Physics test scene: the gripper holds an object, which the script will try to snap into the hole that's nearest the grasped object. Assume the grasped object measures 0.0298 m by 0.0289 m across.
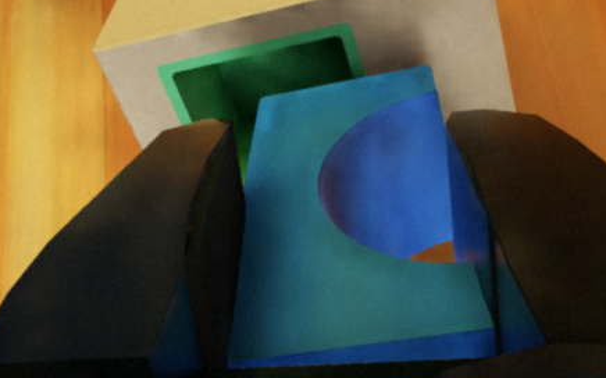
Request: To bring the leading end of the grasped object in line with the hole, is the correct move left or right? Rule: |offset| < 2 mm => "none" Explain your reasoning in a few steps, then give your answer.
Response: Leading end at (360, 151), hole at (278, 122)
Gap along the axis ≈ 4.2 mm
Pushed straight in, it lands at (359, 136)
Its miss has a component of 81.7 px right
Scale that way ≈ 5.54 px/mm
Offset = 81.7 / 5.54 = 14.7 mm
Final answer: Left
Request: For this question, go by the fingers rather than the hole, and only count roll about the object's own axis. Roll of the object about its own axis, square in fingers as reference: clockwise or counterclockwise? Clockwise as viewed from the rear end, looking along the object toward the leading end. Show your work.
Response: Across its leading end, its midline runs from (279, 165) to (445, 135)
Square in the fingers, that would run from (277, 157) to (446, 144)
So it's rolled about 7° counterclockwise
Final answer: Counterclockwise
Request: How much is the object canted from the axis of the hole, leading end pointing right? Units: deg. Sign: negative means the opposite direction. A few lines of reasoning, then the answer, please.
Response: Leading end at (360, 151)
30 mm back along its center line: (366, 262)
If it were straight, that would be at (367, 285)
The difference has a component of 2.1 px left
At about 7.08 px/mm, that's 2.1 / 7.08 = 0.3 mm
Its rear end leans asin(0.3 / 30) = 1° that way, so its leading end points right
Final answer: 1
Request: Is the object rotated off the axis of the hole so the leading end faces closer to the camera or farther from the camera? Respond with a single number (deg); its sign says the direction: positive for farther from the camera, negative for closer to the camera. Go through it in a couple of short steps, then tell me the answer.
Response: Leading end at (360, 151)
30 mm back along its center line: (366, 262)
If it were straight, that would be at (367, 285)
The difference has a component of 21.0 px closer to the camera
At about 4.88 px/mm, that's 21.0 / 4.88 = 4.3 mm
Its rear end leans asin(4.3 / 30) = 8° that way, so its leading end points farther from the camera
Final answer: 8
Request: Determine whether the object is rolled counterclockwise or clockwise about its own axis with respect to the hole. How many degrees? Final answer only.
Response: 2° clockwise
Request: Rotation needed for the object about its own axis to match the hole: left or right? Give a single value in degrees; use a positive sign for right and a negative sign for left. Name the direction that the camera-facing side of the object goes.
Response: -2
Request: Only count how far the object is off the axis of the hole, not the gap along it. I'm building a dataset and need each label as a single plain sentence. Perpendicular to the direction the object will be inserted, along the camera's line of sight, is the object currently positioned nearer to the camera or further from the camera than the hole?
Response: It is positioned further from the camera.
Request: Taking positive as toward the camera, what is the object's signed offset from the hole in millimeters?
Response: -2.7 mm
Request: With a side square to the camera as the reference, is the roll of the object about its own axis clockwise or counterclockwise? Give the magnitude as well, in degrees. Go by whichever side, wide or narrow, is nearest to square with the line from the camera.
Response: 9° counterclockwise
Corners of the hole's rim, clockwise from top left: (170, 73), (340, 34), (380, 167), (225, 196)
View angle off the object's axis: 31°
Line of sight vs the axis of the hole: 38°
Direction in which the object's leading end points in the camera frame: [0.09, -0.40, 0.91]
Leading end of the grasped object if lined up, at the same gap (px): (277, 136)
